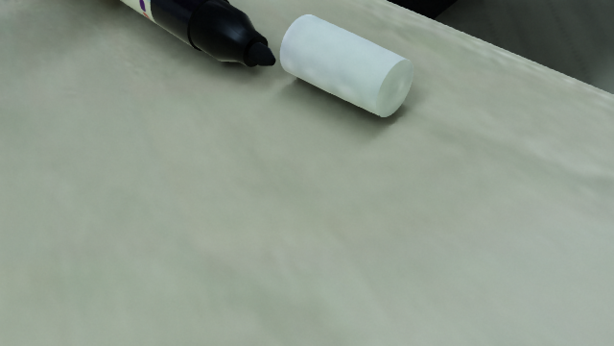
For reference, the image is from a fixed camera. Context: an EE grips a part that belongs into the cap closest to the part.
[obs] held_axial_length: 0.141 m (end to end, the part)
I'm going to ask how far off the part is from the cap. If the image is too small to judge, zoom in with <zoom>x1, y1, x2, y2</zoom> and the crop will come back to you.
<zoom>170, 0, 360, 190</zoom>
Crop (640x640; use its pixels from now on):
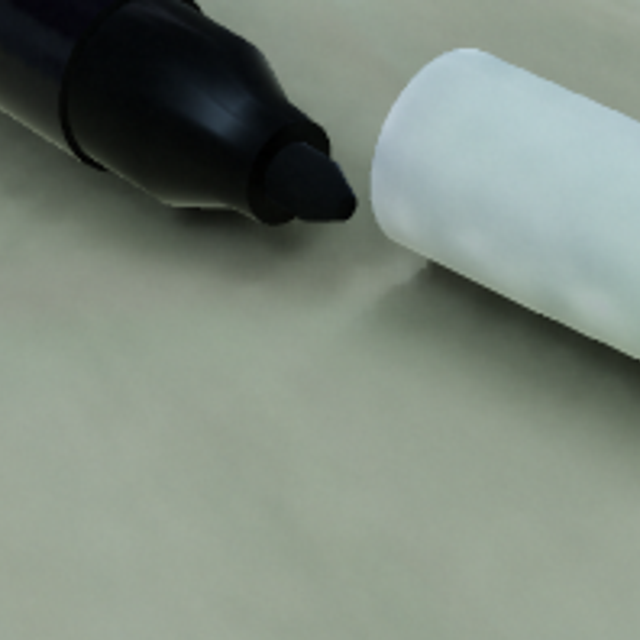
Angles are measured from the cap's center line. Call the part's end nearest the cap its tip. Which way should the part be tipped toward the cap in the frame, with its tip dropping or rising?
rising
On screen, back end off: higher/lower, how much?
Higher, 3.6°
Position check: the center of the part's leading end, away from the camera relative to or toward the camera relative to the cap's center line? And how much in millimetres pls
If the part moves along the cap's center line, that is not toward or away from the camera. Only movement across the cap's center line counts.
toward, 3.5 mm
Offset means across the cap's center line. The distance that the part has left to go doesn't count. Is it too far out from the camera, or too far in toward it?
Too far in toward the camera, 3.5 mm.
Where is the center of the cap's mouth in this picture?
[441, 148]
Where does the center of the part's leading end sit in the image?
[350, 210]
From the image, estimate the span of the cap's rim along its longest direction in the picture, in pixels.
203 px
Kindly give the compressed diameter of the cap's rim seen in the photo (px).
115 px
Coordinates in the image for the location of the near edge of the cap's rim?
[387, 120]
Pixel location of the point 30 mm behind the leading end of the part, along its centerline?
[83, 47]
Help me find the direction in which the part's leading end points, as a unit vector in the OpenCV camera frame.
[0.70, 0.50, -0.50]
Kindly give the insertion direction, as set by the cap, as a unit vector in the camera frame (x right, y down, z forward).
[0.75, 0.45, -0.49]
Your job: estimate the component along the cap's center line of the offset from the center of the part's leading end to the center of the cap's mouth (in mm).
2.2 mm
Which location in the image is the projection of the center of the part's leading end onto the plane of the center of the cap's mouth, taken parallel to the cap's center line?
[374, 222]
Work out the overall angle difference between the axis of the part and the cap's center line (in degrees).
3.9°
